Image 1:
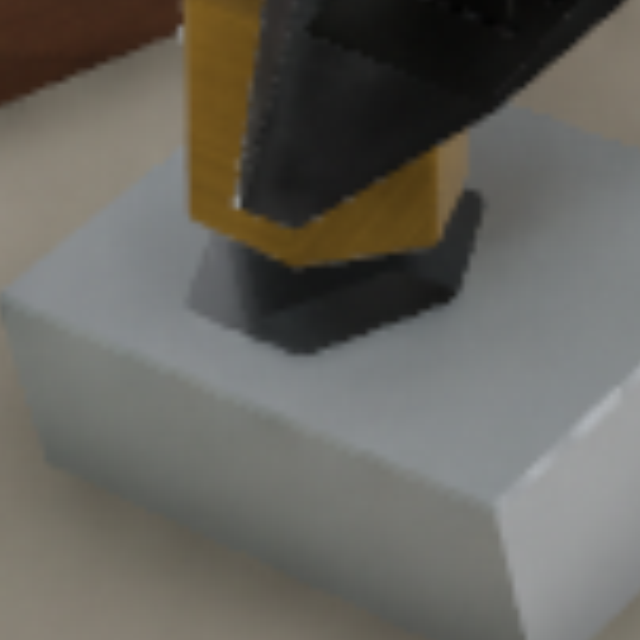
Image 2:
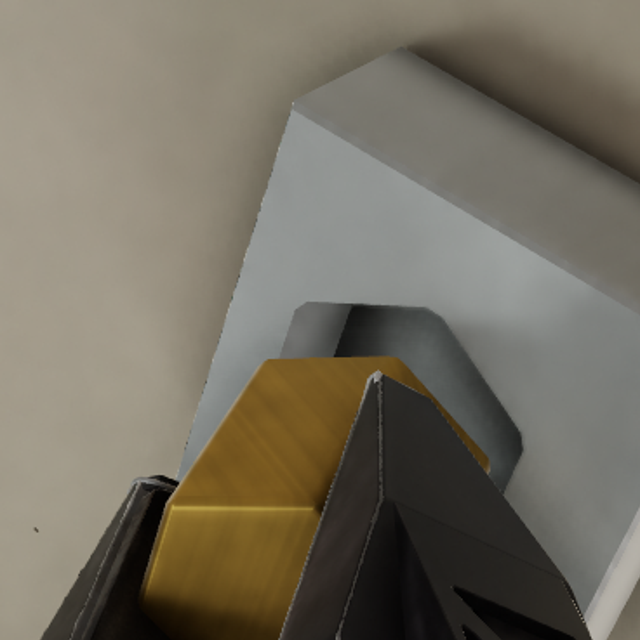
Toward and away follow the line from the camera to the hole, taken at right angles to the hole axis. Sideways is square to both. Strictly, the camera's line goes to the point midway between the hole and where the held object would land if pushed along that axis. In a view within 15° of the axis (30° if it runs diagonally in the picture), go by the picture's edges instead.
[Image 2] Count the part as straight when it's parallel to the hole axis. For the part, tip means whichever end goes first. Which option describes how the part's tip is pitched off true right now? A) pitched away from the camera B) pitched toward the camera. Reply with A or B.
A
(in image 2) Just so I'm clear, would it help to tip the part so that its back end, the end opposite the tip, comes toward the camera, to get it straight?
No
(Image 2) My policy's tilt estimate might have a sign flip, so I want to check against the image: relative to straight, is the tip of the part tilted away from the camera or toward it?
The tip is tilted away from the camera.
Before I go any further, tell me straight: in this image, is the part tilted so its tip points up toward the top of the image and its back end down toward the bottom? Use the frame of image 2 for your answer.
Yes
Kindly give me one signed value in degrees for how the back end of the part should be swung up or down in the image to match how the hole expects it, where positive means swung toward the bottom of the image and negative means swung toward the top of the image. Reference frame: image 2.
-14°
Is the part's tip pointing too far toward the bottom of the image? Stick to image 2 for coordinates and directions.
No
